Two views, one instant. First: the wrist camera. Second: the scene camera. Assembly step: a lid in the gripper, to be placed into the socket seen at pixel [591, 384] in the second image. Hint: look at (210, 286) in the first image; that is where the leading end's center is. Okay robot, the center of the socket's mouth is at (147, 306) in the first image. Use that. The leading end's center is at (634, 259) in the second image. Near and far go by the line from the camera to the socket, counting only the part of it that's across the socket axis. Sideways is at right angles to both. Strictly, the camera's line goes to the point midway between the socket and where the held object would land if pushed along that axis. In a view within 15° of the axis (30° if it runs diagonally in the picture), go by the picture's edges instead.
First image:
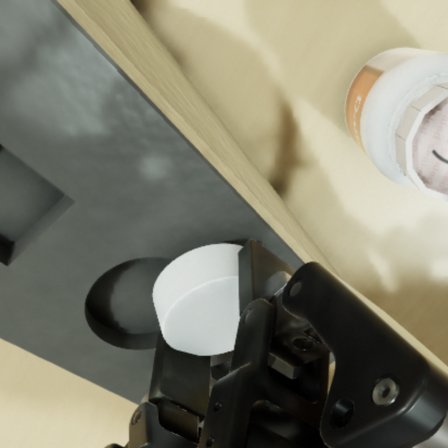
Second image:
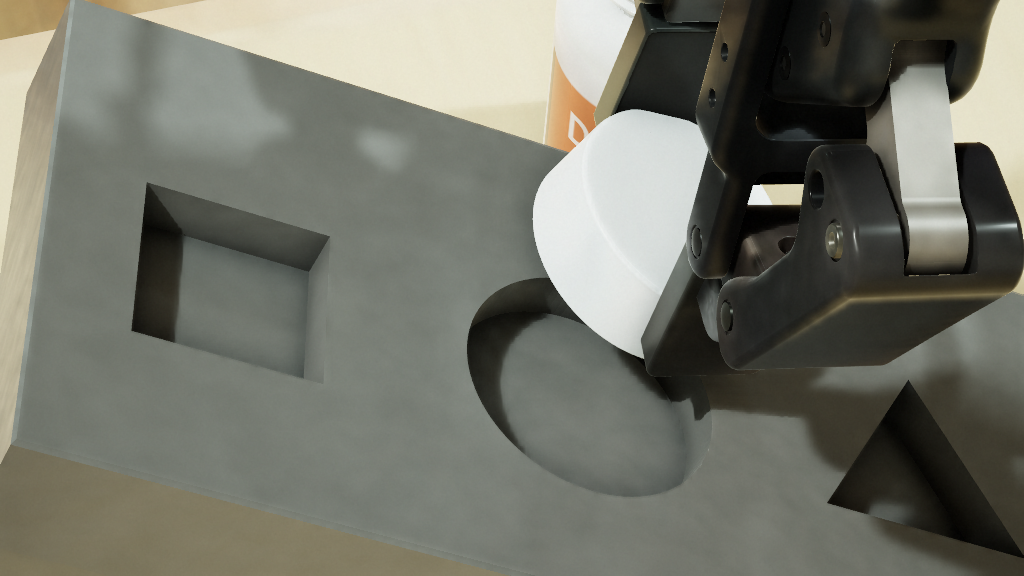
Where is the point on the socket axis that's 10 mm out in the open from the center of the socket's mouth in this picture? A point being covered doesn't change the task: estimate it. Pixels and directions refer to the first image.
(151, 323)
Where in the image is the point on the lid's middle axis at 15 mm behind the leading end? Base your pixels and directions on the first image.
(220, 316)
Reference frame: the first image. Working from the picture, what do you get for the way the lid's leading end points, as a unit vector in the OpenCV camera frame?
[-0.30, -0.75, 0.59]
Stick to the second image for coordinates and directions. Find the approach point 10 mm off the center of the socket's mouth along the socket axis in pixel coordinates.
(615, 350)
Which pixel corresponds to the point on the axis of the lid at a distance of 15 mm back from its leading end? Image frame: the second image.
(681, 215)
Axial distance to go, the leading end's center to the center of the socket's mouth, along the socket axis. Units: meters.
0.0076 m
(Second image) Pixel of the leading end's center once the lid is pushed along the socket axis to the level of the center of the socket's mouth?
(616, 284)
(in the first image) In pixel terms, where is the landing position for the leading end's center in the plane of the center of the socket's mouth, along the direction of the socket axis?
(205, 274)
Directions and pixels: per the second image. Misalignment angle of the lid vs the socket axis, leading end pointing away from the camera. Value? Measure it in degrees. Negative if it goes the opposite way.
+0.3
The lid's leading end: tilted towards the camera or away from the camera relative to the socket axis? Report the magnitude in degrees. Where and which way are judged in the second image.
away, 0.3°
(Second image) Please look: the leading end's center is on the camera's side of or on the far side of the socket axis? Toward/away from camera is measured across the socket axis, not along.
far side
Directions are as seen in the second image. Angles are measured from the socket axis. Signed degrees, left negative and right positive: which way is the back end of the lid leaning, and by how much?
+8.8°
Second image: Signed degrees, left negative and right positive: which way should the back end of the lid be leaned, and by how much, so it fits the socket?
-8.8°
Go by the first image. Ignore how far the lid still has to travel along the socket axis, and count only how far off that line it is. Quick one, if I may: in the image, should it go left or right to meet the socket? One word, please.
left
